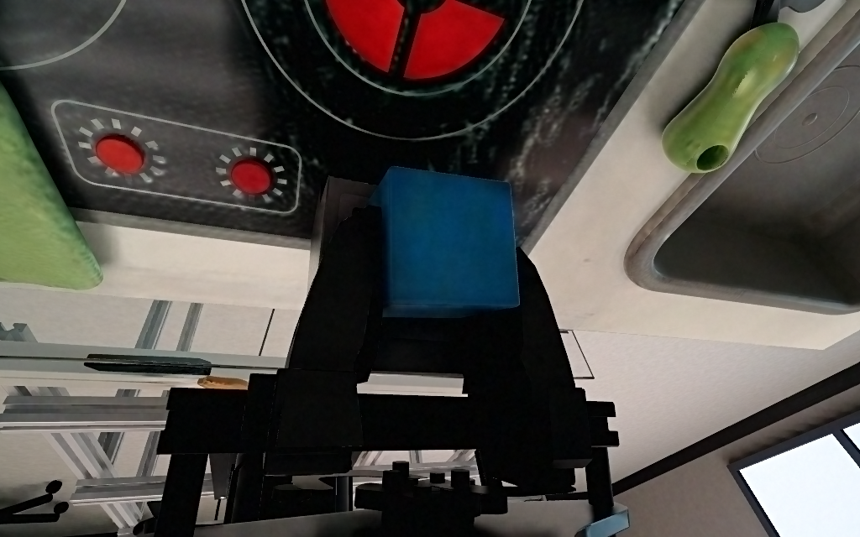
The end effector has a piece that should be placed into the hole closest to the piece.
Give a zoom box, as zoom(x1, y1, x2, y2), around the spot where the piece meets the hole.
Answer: zoom(350, 160, 550, 360)
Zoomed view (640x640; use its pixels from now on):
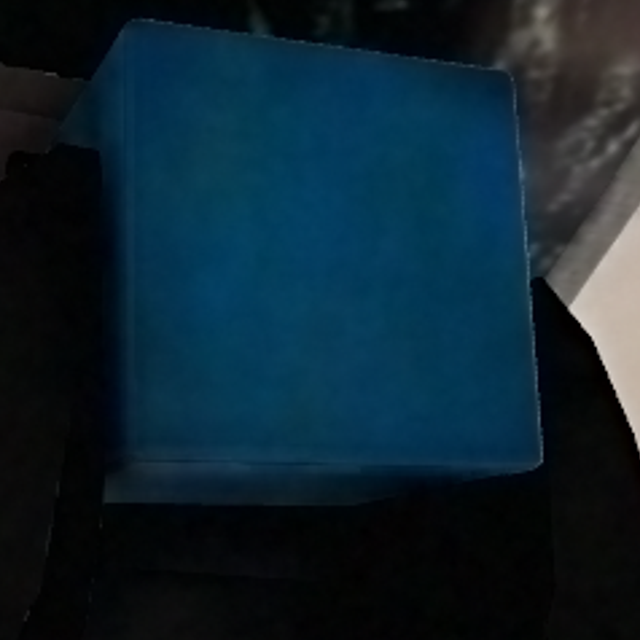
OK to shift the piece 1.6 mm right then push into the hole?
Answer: No. That move goes the wrong way. Turn the piece 4° clockwise, as seen from its rear end. Shift the piece 1.6 mm left. Then push it straight in.
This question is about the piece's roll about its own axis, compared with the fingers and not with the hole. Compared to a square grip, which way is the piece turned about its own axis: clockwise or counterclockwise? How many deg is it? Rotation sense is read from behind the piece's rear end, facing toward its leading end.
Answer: counterclockwise, 5°
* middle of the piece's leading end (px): (199, 339)
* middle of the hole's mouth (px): (174, 348)
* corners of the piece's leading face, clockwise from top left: (31, 164), (347, 195), (360, 507), (28, 505)
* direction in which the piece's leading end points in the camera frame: [-0.36, 0.20, 0.91]
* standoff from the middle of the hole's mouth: 2.2 mm
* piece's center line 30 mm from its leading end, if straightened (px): (341, 245)
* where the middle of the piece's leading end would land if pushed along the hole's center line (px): (191, 344)
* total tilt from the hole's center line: 0°
